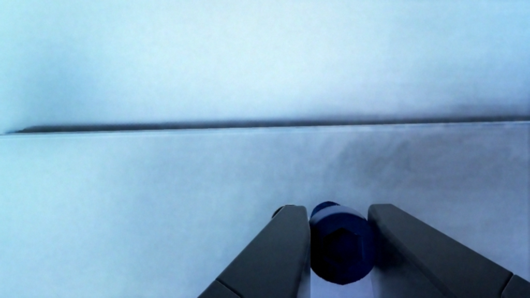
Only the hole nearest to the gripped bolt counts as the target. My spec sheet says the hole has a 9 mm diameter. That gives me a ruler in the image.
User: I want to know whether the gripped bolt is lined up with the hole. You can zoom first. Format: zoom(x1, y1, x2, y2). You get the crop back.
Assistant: zoom(210, 108, 400, 298)
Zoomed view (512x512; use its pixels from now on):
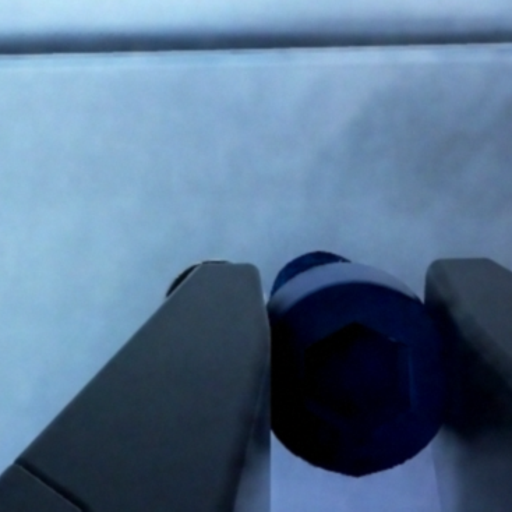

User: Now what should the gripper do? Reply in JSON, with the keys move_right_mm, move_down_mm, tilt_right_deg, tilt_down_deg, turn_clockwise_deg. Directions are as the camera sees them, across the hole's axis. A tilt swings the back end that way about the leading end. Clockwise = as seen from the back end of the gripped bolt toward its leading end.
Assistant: {"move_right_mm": -7.7, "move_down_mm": 3.5, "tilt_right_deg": 1, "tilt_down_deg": 0, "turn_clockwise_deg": 0}

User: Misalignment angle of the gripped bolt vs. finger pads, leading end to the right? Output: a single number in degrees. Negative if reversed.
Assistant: 0
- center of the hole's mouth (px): [215, 311]
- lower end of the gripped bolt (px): [319, 300]
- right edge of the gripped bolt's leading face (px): [369, 300]
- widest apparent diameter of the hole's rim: 102 px
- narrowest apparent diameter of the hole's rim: 99 px
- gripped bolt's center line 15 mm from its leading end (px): [336, 338]
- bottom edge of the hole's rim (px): [215, 362]
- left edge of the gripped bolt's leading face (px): [268, 299]

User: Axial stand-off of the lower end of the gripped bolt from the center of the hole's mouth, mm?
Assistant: Unclear from nearly end-on: probably 9 to 24 mm. A side view would help.
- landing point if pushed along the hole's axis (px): [302, 272]
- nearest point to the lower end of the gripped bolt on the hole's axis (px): [221, 344]
